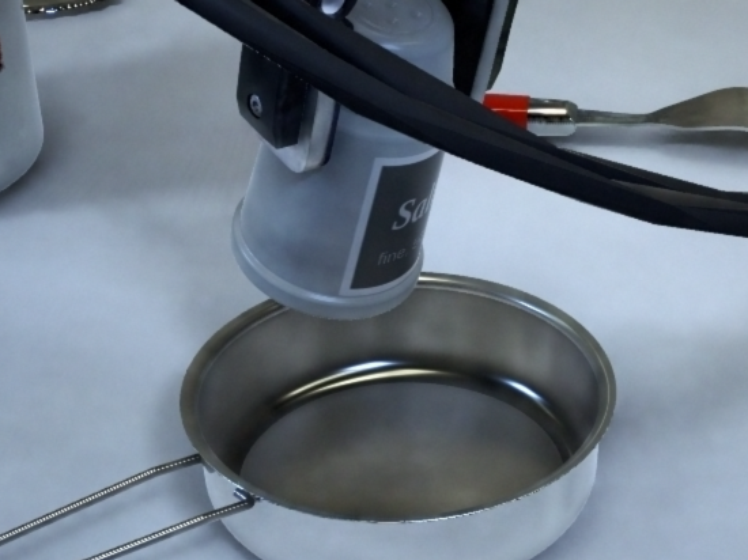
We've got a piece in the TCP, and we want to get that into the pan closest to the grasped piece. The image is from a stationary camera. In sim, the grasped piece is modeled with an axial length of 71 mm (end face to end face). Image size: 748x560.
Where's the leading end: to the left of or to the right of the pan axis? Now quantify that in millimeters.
15.5 mm left

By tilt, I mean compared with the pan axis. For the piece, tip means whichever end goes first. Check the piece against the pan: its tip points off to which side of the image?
Left

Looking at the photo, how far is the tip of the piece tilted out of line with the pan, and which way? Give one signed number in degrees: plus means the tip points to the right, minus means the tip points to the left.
-14.1°

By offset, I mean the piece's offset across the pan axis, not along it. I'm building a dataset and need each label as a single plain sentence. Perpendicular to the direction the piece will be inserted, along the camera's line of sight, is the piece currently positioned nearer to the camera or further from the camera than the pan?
It is positioned further from the camera.

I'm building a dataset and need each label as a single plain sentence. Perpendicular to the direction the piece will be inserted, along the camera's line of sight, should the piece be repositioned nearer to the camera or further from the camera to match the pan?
It should be repositioned nearer to the camera.

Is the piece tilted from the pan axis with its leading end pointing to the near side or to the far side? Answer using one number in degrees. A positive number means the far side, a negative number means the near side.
+12.3

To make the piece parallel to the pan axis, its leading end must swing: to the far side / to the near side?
near side

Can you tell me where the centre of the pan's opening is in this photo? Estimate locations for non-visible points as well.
(398, 384)

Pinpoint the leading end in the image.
(325, 253)

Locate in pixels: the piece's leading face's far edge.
(328, 190)

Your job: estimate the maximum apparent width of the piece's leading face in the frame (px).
194

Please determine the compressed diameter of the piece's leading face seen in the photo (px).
127

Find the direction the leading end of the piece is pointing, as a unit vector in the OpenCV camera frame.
[-0.26, 0.67, 0.70]

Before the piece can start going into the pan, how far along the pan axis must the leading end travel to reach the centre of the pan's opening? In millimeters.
15.1 mm

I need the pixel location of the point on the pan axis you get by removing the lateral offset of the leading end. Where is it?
(396, 328)

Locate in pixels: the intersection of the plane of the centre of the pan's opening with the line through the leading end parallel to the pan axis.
(328, 306)
